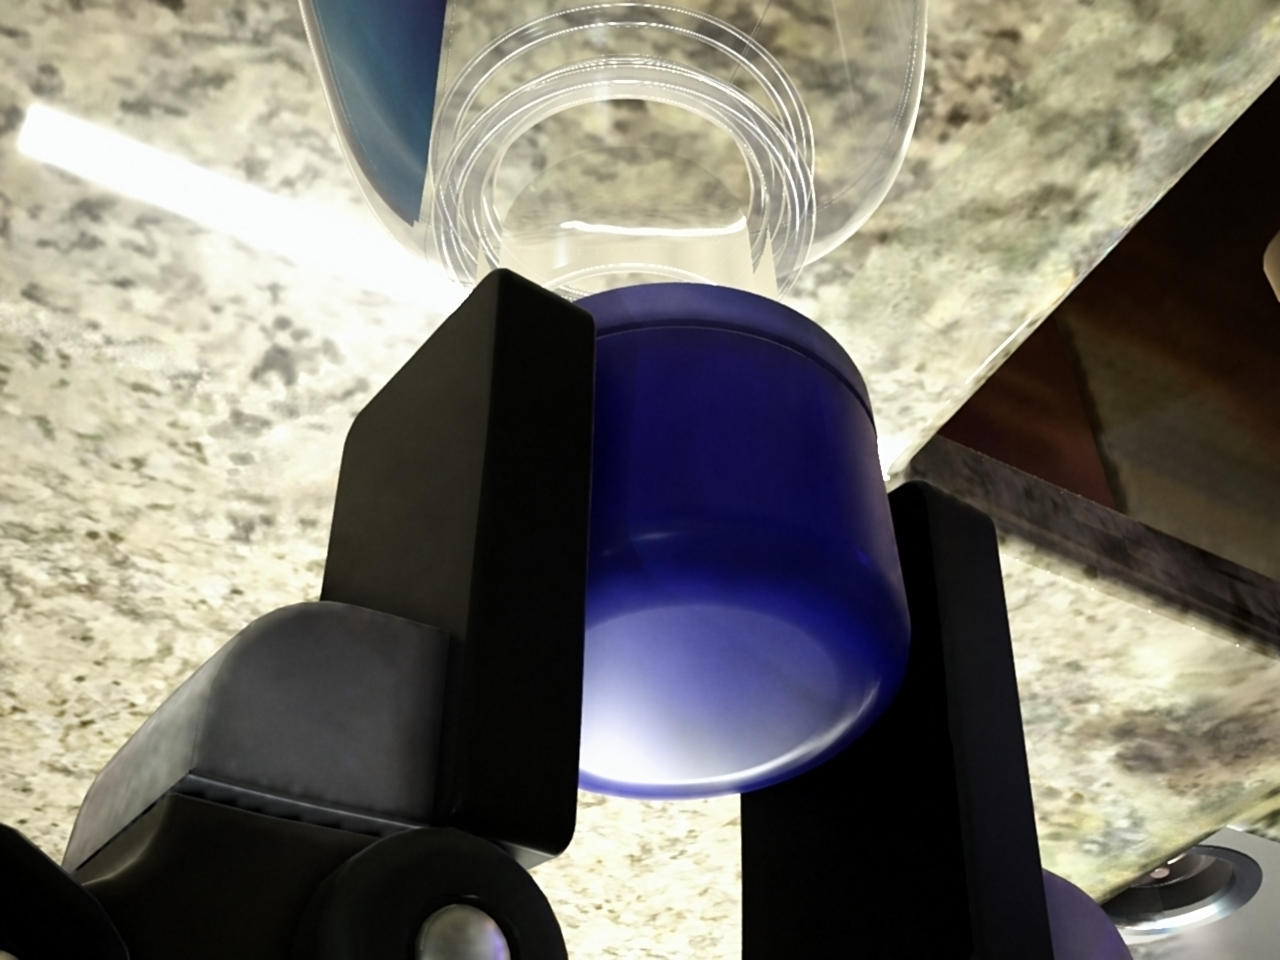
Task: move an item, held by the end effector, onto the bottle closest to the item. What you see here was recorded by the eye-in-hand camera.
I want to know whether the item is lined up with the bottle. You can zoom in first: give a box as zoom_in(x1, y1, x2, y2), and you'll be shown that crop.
zoom_in(350, 130, 1040, 820)
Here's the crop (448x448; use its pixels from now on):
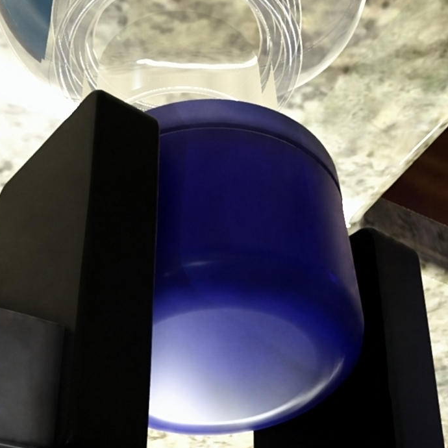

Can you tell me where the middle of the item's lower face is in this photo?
[204, 200]

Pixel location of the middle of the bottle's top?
[181, 160]

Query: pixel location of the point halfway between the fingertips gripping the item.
[215, 217]

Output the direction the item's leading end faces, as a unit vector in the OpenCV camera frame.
[-0.04, -0.74, 0.68]

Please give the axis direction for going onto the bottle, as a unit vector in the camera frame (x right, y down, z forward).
[-0.03, -0.73, 0.68]

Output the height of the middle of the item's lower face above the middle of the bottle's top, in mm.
9 mm

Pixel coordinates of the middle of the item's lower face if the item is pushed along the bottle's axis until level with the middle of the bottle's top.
[201, 147]

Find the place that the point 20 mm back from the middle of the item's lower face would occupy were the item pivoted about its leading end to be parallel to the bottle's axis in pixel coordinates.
[211, 341]

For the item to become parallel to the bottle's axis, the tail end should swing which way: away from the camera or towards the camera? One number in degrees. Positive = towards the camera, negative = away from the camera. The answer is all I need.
0

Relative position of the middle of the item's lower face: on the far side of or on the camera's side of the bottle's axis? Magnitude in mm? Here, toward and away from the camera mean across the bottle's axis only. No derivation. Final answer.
Camera's side, 2 mm

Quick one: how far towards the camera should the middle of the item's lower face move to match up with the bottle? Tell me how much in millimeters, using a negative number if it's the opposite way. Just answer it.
-2

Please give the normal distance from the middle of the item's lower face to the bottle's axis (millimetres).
3 mm
